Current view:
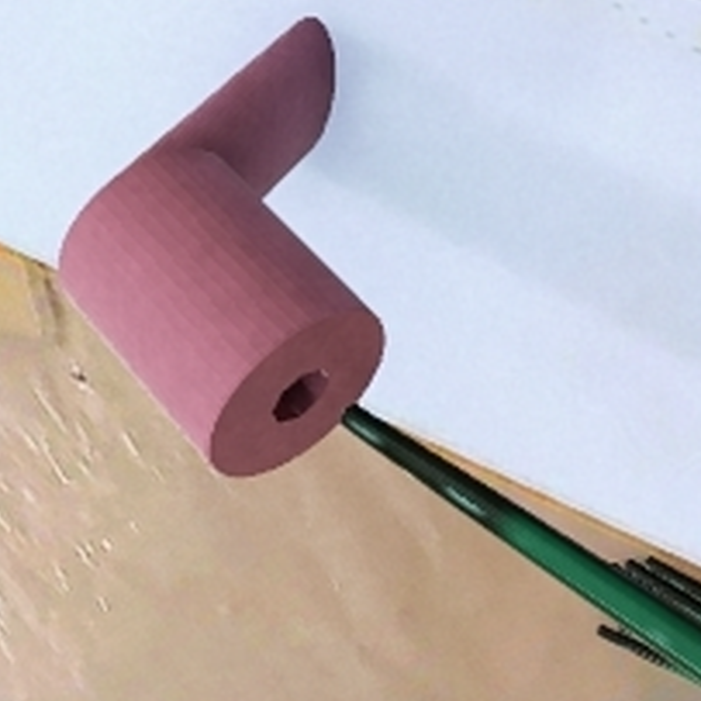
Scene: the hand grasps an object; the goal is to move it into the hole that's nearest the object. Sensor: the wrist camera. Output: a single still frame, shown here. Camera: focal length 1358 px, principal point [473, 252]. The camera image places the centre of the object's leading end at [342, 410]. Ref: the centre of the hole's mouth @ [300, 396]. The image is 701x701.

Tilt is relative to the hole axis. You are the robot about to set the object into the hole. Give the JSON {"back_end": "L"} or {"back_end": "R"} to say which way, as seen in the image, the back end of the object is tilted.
{"back_end": "R"}
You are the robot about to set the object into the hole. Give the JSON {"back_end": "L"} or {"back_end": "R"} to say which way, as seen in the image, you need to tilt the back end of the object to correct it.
{"back_end": "L"}
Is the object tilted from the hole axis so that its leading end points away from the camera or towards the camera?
towards
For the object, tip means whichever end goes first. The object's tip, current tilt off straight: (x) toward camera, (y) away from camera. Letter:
x
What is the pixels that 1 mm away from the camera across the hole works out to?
3.5
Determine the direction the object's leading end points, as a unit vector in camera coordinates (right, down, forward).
[-0.82, -0.49, 0.30]
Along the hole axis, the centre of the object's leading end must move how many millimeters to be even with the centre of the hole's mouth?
4.4 mm
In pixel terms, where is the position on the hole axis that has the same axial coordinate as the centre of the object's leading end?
[321, 419]
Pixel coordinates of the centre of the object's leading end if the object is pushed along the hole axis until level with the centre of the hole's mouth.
[321, 388]
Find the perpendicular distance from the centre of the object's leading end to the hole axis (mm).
3.5 mm
